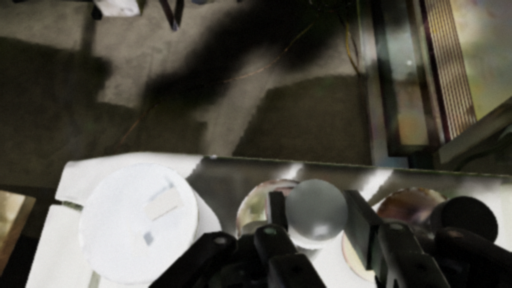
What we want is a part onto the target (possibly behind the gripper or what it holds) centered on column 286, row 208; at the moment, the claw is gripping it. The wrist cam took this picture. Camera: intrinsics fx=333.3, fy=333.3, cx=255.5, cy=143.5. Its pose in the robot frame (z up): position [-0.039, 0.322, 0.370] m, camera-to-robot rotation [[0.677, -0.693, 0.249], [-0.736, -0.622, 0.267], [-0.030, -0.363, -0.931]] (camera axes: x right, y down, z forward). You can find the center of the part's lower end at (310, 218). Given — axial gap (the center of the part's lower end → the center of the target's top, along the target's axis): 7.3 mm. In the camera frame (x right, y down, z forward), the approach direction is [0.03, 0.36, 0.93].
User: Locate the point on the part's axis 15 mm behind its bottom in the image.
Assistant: (315, 211)
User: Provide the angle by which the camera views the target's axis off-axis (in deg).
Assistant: 11.0
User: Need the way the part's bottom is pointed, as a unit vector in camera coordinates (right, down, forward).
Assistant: [-0.02, 0.43, 0.90]
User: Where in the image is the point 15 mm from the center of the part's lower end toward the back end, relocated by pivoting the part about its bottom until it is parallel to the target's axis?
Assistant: (314, 213)
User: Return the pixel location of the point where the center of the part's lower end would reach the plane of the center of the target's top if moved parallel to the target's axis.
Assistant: (309, 220)
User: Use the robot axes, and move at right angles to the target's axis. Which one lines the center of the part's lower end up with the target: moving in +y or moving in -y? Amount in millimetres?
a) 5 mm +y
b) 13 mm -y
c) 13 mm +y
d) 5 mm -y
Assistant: c
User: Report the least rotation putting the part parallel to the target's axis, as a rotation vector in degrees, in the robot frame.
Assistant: [1, -5, 0]
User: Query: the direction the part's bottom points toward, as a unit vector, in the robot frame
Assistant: [-0.09, -0.01, -1.00]
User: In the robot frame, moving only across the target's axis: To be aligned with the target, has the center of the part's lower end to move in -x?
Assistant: Yes
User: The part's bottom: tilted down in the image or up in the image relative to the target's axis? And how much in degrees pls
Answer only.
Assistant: 4.2° down
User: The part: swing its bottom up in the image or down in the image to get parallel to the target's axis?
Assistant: Up
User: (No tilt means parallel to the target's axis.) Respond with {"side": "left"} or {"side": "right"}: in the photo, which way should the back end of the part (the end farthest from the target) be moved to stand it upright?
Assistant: {"side": "left"}
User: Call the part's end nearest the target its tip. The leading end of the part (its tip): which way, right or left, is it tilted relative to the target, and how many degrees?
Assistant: Left, 2.8°
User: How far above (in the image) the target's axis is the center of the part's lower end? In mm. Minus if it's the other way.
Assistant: -7
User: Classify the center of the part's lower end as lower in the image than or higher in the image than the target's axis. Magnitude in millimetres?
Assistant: 7 mm lower
